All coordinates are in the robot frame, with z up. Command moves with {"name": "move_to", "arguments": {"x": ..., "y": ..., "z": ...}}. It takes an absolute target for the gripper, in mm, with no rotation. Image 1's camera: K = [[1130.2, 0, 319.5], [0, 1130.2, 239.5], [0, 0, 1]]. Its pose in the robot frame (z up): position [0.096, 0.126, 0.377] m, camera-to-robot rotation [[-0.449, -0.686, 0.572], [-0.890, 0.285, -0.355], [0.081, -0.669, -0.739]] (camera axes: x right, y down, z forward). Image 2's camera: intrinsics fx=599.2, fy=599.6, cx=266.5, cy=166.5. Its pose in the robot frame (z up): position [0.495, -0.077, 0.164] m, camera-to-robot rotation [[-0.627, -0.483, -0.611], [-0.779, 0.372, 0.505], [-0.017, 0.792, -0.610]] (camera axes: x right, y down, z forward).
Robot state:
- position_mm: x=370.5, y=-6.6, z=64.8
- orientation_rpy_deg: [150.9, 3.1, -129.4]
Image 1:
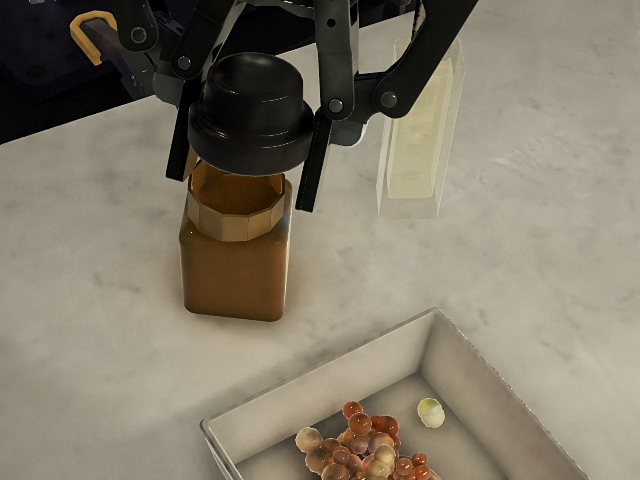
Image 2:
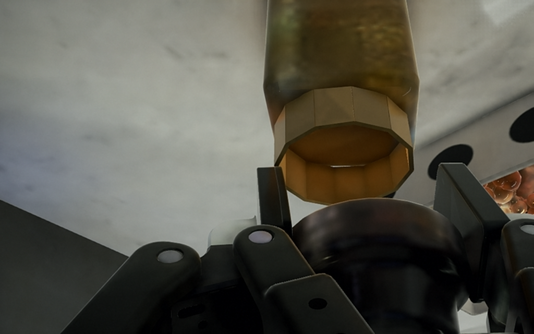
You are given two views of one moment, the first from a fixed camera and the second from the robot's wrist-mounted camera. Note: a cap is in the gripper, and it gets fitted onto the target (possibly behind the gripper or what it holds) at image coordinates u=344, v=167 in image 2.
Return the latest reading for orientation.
[150.9, 3.1, -129.4]

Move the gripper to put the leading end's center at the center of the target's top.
{"name": "move_to", "arguments": {"x": 375.9, "y": -4.3, "z": 40.7}}

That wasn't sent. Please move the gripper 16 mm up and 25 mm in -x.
{"name": "move_to", "arguments": {"x": 345.5, "y": -6.6, "z": 80.8}}
